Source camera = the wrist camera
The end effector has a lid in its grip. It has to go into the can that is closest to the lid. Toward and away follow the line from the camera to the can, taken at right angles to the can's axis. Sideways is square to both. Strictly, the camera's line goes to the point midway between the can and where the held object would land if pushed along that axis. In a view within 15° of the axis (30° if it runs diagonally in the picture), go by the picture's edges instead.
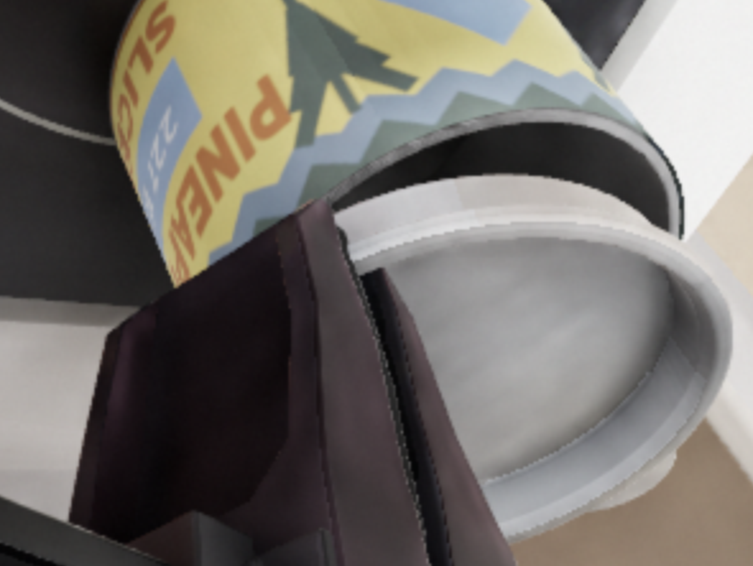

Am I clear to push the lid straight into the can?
No. Swing the lid's tail end 10° to the right, pivoting on its leading end. Shift the lid 4.7 mm to the right and 7.1 mm away from the viewer. Then slide it straight in.

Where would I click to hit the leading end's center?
[438, 355]

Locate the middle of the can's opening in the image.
[460, 315]

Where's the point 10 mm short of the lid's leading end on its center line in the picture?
[459, 424]

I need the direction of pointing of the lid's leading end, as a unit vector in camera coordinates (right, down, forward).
[-0.21, -0.79, 0.58]

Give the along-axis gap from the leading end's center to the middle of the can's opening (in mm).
8.8 mm

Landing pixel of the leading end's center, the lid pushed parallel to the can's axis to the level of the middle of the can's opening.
[409, 304]

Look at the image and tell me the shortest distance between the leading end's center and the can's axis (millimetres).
8.6 mm
